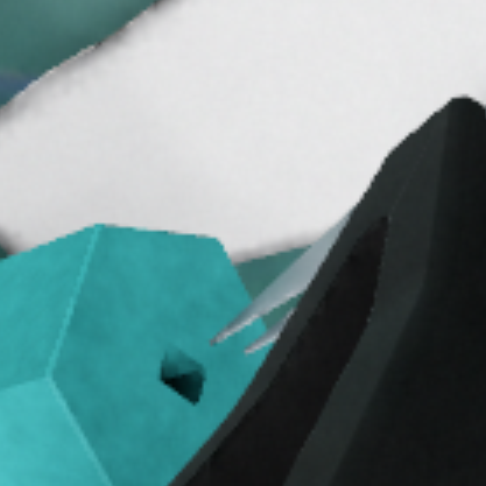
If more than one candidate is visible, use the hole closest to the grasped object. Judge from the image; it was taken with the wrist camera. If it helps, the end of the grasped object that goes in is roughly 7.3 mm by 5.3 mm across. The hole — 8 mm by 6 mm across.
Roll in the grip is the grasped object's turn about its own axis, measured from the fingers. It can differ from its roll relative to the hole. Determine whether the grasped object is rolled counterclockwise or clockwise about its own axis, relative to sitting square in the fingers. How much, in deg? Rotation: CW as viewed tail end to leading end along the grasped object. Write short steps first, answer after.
Across its leading end, its midline runs from (208, 342) to (248, 353)
Square in the fingers, that would run from (209, 338) to (247, 356)
So it's rolled about 9° counterclockwise
Answer: counterclockwise, 9°

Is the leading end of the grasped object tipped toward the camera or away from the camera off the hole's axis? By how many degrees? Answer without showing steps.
away, 19°

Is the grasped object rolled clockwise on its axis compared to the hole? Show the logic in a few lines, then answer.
Across its leading end, its midline runs from (208, 342) to (248, 353)
Matched to the hole, that would run from (209, 338) to (247, 356)
So it's rolled about 10° counterclockwise
Answer: no

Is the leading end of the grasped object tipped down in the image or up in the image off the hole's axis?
down

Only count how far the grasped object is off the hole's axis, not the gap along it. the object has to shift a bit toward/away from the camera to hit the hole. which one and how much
toward, 7.0 mm

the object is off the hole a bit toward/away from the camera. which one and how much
away, 7.0 mm

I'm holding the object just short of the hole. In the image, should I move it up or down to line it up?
down

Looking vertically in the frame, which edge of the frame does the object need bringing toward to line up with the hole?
The bottom edge
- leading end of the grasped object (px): (228, 347)
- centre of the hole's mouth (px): (183, 374)
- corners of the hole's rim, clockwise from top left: (168, 340), (207, 369), (197, 407), (157, 379)
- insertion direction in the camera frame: [-0.80, 0.28, 0.53]
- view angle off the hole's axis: 48°
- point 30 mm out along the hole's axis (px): (361, 324)
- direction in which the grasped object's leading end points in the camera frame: [-0.53, 0.41, 0.74]
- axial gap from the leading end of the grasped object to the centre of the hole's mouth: 2.9 mm
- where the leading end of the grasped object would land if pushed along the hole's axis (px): (212, 352)
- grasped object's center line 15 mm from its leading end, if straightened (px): (313, 323)
